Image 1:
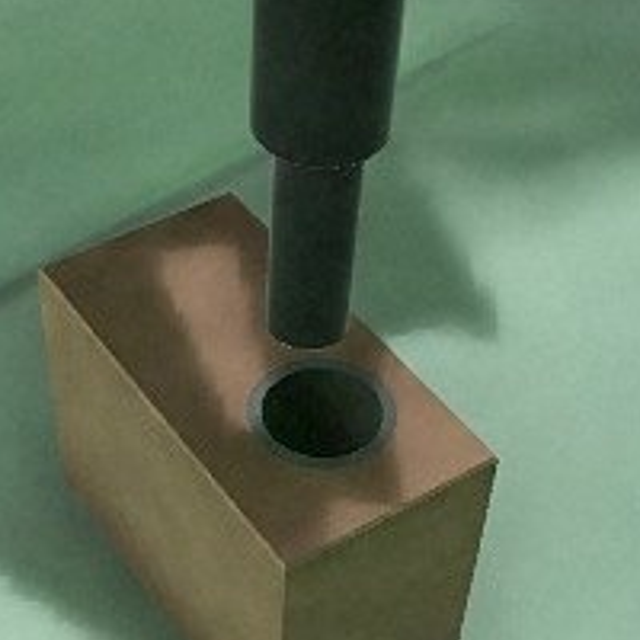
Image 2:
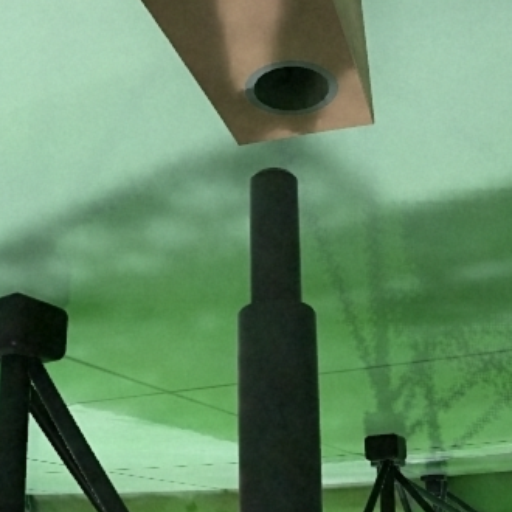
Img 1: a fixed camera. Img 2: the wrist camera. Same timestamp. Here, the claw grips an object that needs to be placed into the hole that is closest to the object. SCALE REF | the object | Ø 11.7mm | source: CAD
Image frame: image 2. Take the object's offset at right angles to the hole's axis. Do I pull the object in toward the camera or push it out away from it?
Pull it in toward the camera, 2.9 mm.
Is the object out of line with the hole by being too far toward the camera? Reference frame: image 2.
No
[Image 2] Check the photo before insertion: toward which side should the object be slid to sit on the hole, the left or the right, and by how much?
The right, 3.3 mm
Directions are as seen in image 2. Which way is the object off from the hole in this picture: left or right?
left
